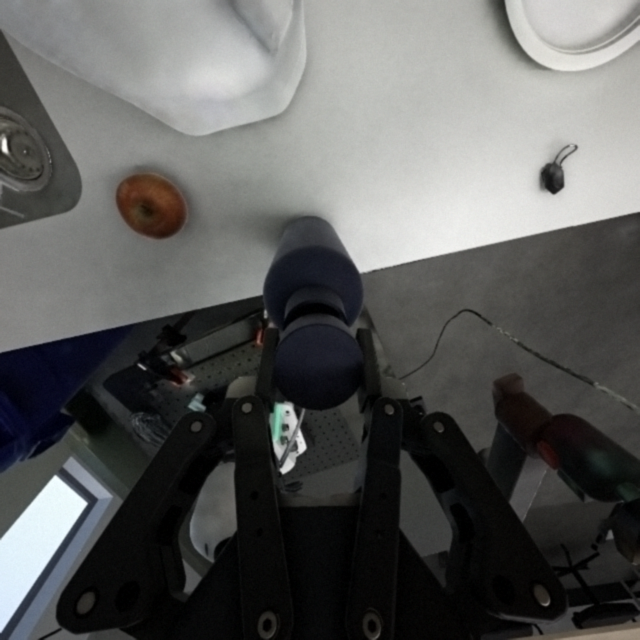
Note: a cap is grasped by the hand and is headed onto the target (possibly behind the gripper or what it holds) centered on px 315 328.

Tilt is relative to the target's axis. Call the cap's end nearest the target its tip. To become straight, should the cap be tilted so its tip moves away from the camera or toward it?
It should be tilted so its tip moves toward the camera.
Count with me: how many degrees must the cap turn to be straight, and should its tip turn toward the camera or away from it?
16 degrees, toward the camera.
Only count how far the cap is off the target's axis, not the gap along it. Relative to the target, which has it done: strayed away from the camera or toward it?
away
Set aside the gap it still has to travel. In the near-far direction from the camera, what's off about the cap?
It's too far from the camera.
